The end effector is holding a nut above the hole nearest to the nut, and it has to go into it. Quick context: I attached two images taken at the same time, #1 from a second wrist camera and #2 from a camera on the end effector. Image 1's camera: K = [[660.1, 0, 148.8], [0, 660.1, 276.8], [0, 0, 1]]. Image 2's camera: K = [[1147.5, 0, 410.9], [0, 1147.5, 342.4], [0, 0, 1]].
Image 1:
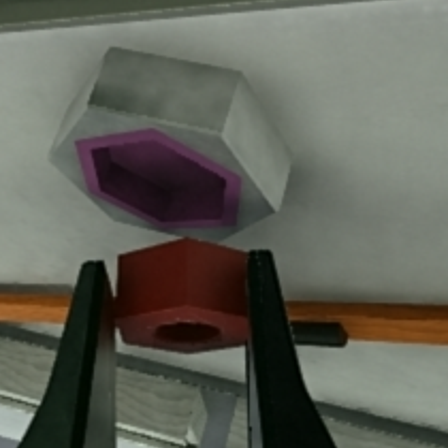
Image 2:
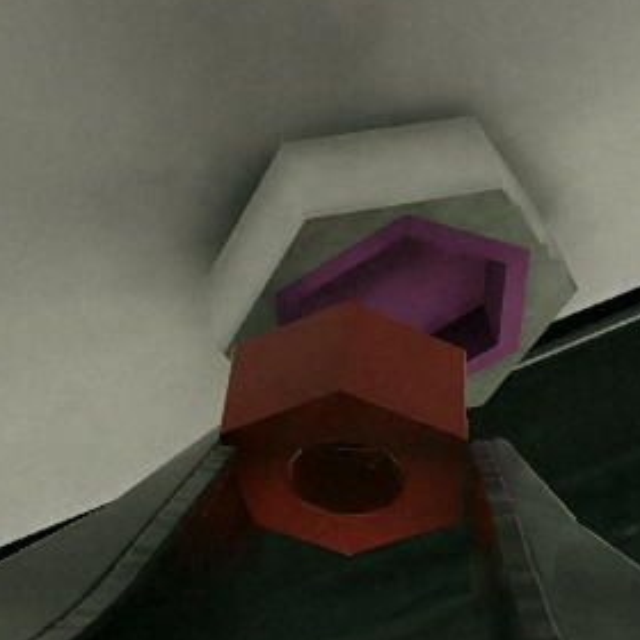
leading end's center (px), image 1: (188, 269)
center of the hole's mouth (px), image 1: (158, 185)
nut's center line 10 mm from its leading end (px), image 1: (187, 314)
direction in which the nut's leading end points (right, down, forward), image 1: [0.03, -0.93, 0.38]
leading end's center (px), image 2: (351, 390)
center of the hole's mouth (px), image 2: (404, 322)
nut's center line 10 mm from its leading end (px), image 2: (346, 453)
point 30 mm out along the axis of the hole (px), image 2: (462, 497)
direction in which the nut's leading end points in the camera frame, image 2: [0.02, -0.73, 0.69]
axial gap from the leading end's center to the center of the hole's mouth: 14.9 mm
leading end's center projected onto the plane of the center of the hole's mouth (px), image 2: (328, 307)
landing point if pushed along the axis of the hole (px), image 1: (206, 209)

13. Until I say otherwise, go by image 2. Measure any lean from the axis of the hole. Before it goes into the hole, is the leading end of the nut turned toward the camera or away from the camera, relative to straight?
away

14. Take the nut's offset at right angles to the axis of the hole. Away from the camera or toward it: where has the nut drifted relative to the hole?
Toward it

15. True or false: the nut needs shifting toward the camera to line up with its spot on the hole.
False

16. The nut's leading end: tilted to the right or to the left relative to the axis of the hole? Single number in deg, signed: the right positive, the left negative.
14.5

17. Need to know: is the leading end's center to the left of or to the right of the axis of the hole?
left

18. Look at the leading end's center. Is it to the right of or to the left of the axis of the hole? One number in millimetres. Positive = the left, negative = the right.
9.3
